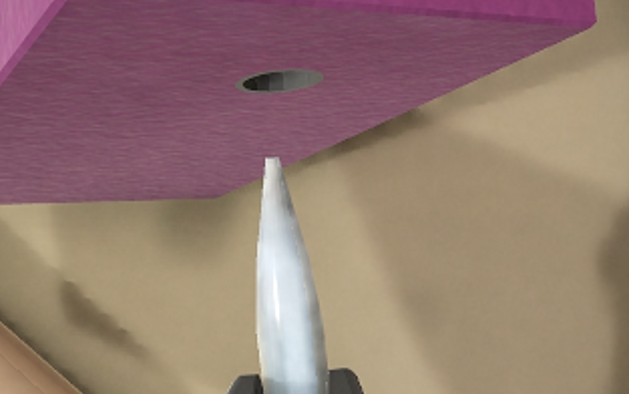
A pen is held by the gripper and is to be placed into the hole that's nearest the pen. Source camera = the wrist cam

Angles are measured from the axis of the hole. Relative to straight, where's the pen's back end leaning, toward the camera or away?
It's leaning away from the camera.
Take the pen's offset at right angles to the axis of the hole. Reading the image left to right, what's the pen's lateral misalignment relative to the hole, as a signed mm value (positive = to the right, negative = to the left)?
-2 mm
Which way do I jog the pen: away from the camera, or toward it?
away
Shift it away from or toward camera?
Away
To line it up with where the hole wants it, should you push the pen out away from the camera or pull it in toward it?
Push out
